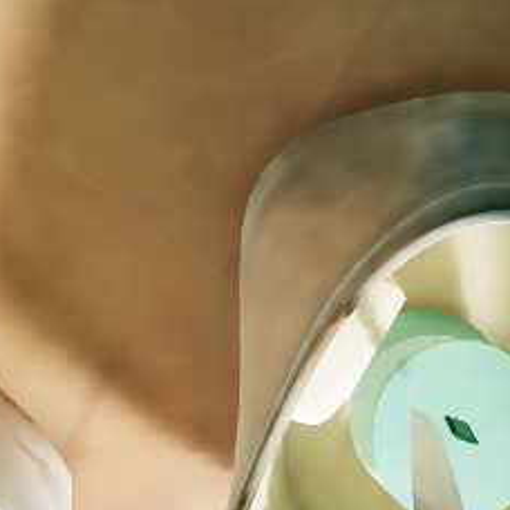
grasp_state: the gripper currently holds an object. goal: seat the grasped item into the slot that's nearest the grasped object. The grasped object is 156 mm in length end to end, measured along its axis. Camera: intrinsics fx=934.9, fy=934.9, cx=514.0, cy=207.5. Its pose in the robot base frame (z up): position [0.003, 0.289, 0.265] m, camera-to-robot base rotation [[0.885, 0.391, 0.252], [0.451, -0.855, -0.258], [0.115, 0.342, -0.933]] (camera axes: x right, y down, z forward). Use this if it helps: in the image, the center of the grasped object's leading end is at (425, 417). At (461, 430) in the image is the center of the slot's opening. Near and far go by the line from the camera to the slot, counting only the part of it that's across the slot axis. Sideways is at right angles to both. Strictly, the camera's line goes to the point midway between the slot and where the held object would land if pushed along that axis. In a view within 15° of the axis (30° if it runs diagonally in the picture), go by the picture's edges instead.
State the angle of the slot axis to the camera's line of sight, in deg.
17 degrees
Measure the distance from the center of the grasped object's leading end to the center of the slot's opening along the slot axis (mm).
6.3 mm
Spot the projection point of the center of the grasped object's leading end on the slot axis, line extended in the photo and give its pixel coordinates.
(468, 433)
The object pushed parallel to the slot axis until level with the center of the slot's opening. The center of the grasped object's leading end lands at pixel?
(419, 414)
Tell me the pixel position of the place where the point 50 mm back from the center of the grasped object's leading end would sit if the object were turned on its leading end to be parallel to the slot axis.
(483, 446)
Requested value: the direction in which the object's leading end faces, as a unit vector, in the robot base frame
[0.17, -0.36, -0.92]
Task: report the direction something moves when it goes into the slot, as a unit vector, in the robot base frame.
[0.00, -0.47, -0.88]
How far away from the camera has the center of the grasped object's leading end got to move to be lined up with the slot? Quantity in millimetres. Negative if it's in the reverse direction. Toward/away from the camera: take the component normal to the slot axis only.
11.5
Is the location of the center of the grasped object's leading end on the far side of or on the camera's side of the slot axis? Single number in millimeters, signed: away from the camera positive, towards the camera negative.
-11.5
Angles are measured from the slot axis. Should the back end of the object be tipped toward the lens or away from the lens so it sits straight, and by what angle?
Away from the lens, 9°
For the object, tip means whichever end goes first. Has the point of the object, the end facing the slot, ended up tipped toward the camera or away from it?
Away from it
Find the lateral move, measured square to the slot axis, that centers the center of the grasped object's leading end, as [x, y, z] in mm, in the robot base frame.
[11.6, -0.1, 0.0]
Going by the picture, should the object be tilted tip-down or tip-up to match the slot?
tip-down
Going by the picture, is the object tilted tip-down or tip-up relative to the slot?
tip-up
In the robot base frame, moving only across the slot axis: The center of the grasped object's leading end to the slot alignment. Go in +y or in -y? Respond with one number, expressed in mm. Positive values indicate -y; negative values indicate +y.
0.1
